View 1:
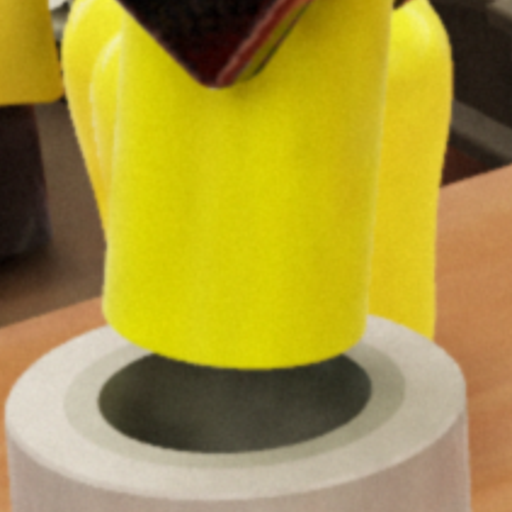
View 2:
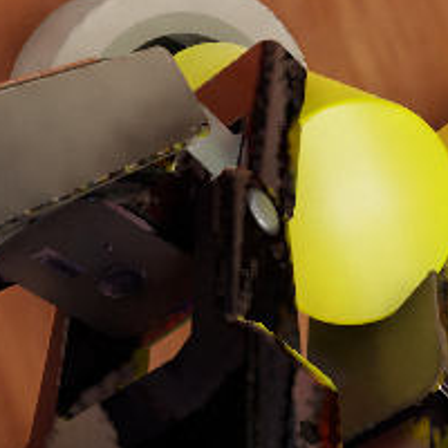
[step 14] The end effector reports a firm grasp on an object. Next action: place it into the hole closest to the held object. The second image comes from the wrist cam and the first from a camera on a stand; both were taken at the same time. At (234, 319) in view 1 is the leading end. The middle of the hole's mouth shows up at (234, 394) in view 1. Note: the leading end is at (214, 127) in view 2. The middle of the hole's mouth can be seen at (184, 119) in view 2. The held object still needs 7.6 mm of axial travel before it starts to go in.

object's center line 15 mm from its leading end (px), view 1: (243, 192)
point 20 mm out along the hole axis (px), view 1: (224, 227)
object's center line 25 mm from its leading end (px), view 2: (266, 157)
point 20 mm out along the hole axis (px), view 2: (220, 125)
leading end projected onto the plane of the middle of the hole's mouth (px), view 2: (200, 125)
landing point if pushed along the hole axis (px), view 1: (237, 381)
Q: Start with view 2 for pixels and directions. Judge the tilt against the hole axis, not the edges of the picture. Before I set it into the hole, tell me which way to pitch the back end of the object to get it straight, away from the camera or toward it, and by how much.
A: Toward the camera by 2°
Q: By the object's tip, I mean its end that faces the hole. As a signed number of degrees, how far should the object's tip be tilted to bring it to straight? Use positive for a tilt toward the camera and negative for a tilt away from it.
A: -2°
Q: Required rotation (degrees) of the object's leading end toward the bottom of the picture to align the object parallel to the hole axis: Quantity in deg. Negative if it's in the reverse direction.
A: +7
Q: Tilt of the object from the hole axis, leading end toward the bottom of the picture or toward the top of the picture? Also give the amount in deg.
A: up, 7°
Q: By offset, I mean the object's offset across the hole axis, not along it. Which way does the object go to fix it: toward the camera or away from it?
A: Toward the camera, 3.2 mm.
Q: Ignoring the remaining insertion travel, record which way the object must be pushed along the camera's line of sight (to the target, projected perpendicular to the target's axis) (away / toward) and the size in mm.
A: Toward, 3.2 mm
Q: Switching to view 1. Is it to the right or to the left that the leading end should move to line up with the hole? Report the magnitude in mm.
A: left, 0.4 mm
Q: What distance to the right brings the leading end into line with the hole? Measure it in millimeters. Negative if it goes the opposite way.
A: -0.4
